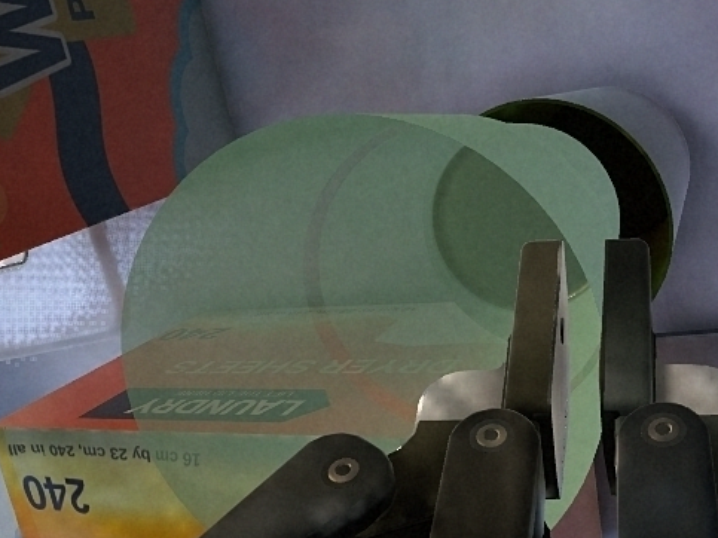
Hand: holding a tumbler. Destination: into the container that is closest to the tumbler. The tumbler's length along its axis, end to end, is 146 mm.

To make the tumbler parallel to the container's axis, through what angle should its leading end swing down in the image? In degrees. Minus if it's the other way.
-4
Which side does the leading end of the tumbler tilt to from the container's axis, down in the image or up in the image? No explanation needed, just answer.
Down
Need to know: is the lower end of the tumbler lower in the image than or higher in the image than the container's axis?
Higher
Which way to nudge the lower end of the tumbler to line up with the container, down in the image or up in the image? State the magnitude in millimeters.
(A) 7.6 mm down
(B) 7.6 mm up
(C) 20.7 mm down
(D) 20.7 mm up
A
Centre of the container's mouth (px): (544, 228)
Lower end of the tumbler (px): (526, 218)
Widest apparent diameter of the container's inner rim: 251 px
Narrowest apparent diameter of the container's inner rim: 233 px
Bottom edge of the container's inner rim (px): (544, 347)
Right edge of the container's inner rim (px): (670, 237)
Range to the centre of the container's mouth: 33.0 cm
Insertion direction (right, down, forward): [0.27, -0.27, 0.93]
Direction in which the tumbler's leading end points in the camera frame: [0.18, -0.20, 0.96]
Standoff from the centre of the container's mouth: 18.7 mm
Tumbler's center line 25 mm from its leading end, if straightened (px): (500, 240)
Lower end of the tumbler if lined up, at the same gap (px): (527, 244)
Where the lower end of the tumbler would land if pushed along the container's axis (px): (543, 203)
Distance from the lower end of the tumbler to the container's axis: 7.6 mm
